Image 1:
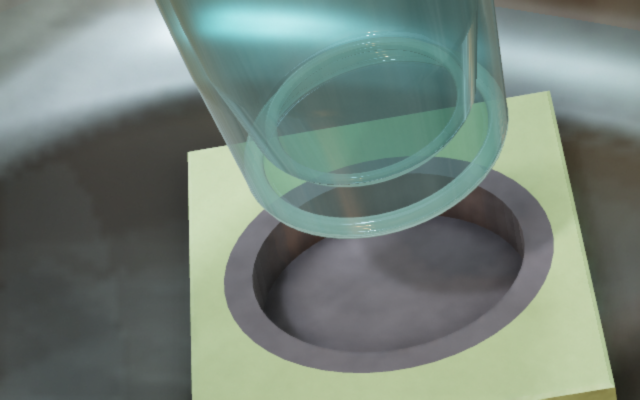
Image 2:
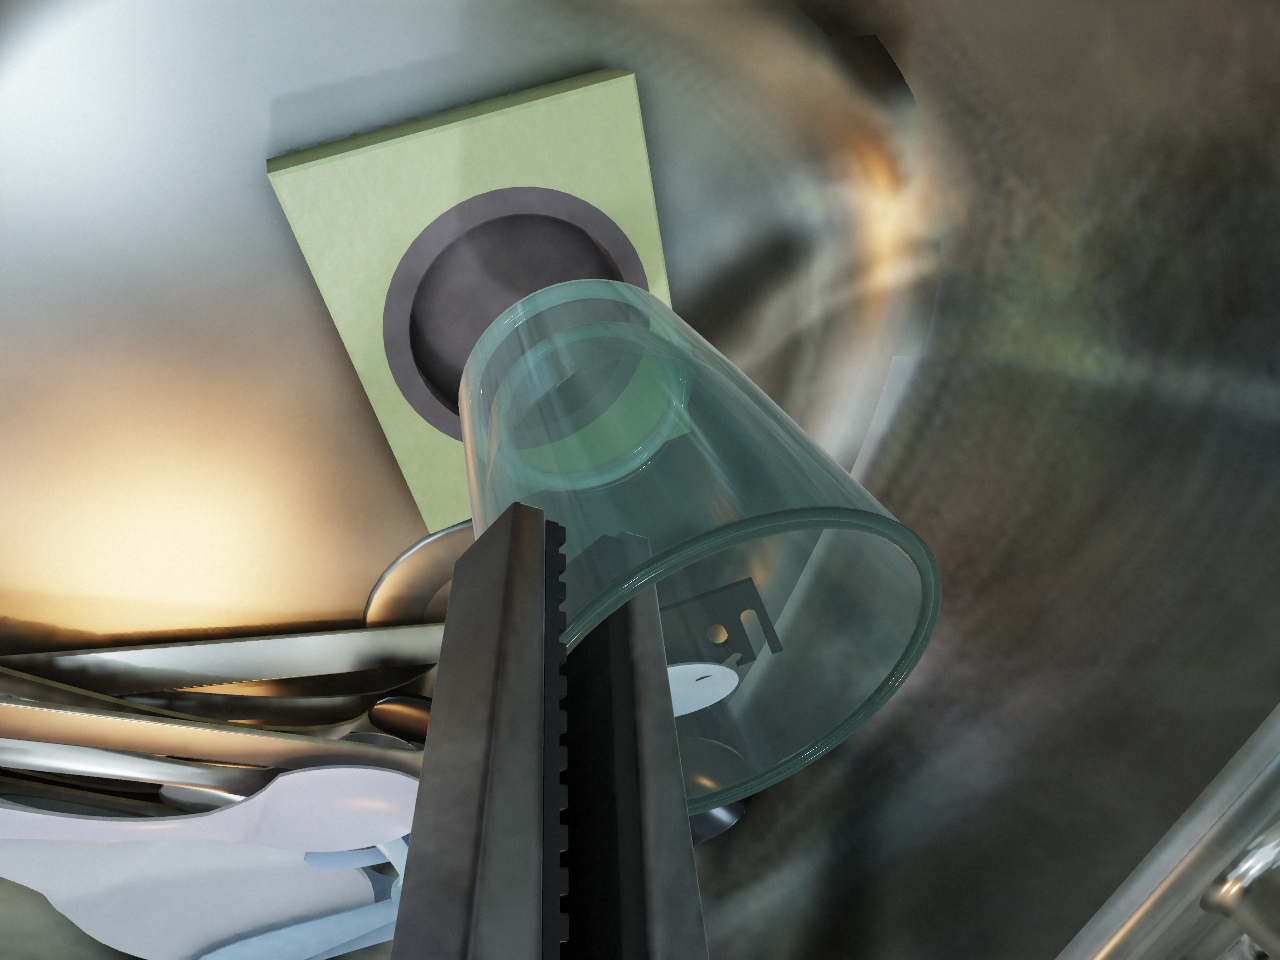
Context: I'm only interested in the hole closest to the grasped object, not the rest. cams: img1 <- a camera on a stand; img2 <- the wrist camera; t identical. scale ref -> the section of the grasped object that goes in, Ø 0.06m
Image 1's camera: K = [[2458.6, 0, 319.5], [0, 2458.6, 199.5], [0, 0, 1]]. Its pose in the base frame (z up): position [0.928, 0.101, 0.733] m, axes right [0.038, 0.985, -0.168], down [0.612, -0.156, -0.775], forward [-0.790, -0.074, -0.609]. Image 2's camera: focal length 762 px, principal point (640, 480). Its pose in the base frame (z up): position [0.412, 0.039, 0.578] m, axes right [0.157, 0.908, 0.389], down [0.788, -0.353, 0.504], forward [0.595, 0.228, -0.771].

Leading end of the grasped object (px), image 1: (377, 145)
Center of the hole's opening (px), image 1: (387, 259)
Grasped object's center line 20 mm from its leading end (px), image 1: (356, 77)
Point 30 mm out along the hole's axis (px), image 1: (366, 154)
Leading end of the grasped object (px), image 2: (578, 388)
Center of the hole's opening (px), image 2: (525, 330)
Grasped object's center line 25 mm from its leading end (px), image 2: (609, 447)
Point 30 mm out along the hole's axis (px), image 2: (559, 373)
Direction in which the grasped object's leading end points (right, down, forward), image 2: [-0.33, -0.61, 0.72]
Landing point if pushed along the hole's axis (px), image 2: (538, 337)
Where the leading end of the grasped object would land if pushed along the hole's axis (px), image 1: (401, 266)

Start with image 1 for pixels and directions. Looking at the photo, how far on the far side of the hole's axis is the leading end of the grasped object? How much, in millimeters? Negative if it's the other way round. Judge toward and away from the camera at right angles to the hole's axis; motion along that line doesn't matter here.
-3.5

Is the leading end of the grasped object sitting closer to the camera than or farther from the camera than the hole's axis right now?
Closer

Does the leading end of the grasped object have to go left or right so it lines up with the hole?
Left

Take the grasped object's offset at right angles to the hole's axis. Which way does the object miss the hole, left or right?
right

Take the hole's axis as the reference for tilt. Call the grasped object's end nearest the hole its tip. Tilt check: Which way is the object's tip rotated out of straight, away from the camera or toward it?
The tip is rotated 5° away from the camera.

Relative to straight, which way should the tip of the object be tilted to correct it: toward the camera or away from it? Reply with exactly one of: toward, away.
toward

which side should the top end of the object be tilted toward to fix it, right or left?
right

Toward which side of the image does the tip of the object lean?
Right
